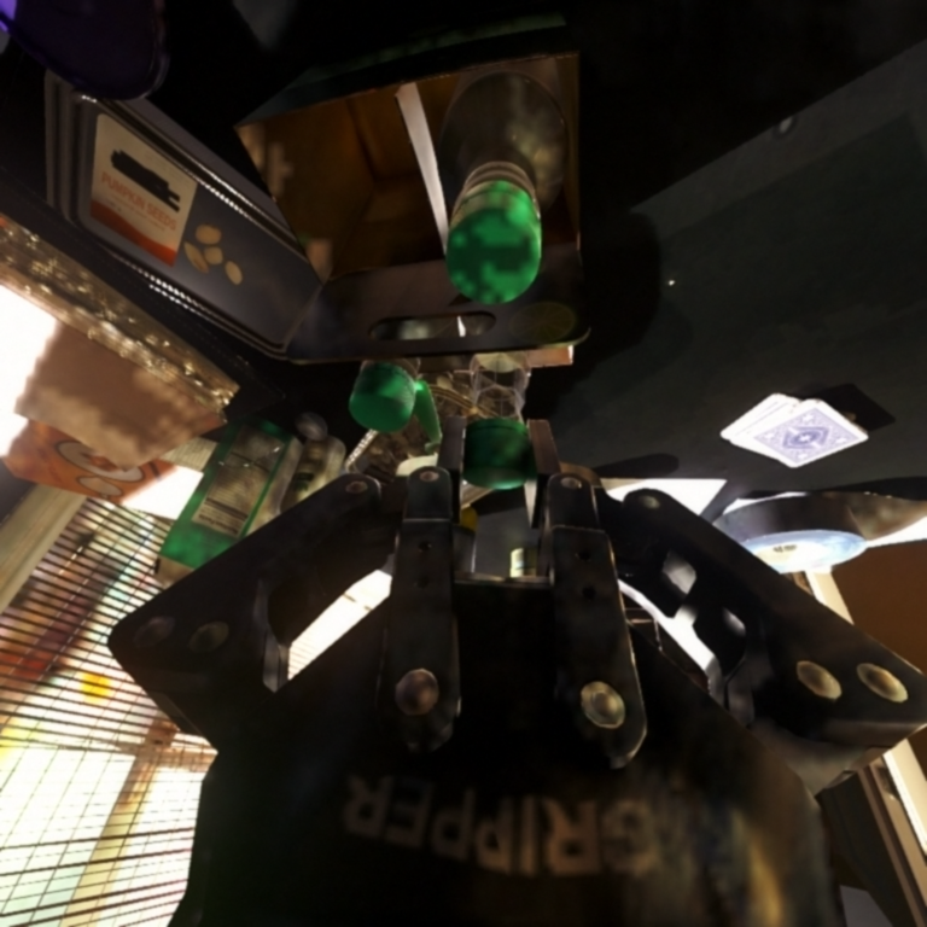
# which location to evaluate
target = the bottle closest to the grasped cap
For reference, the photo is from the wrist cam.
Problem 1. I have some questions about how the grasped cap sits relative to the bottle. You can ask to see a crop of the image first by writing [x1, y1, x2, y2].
[410, 330, 590, 510]
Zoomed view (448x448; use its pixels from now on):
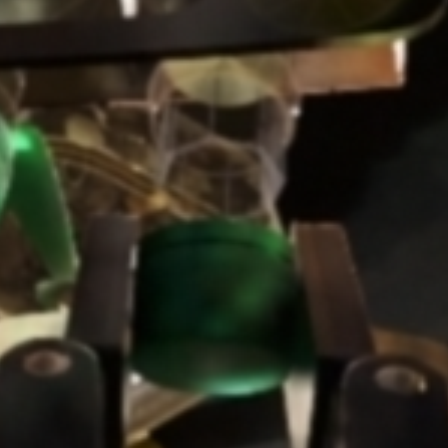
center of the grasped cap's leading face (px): (214, 259)
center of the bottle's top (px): (217, 183)
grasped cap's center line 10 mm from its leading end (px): (212, 320)
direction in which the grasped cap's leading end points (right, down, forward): [0.06, -0.92, 0.38]
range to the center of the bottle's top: 15.0 cm
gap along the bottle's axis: 15.3 mm
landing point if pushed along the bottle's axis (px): (219, 183)
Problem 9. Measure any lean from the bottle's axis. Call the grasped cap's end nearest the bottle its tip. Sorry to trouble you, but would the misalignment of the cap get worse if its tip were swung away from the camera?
No
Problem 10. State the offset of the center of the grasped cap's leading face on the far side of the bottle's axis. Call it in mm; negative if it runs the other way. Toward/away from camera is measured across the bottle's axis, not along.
0.0
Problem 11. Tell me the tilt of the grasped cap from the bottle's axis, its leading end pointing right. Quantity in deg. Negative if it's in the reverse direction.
-1.5
